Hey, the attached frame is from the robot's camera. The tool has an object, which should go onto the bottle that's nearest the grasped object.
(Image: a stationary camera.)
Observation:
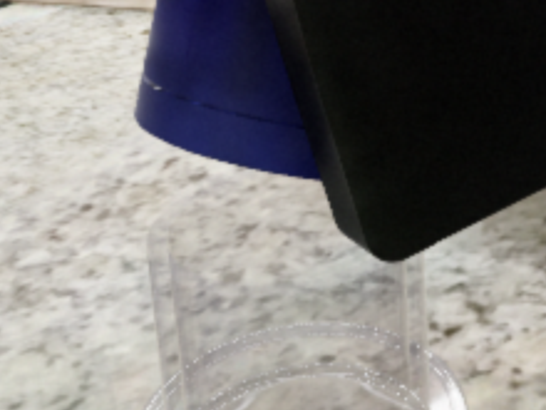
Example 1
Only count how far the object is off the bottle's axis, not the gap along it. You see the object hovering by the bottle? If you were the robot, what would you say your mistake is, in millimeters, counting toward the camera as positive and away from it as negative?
-3.2 mm
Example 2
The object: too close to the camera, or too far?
Too far
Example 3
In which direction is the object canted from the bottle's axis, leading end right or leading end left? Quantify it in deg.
Left, 14°
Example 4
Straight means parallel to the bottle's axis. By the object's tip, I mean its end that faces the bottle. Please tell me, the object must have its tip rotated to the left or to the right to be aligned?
To the right.
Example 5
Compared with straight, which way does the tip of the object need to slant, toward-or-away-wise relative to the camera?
Away from the camera
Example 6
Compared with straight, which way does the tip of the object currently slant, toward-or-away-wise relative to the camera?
Toward the camera
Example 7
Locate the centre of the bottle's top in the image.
(286, 222)
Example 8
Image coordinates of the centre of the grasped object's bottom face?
(302, 139)
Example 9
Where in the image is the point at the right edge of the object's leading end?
(462, 163)
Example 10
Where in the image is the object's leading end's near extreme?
(316, 182)
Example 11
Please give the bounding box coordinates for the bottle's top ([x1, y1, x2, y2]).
[145, 164, 422, 297]
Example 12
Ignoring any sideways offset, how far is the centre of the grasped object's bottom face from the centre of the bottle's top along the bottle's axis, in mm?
6.6 mm
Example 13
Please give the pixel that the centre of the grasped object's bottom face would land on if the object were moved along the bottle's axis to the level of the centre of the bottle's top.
(307, 204)
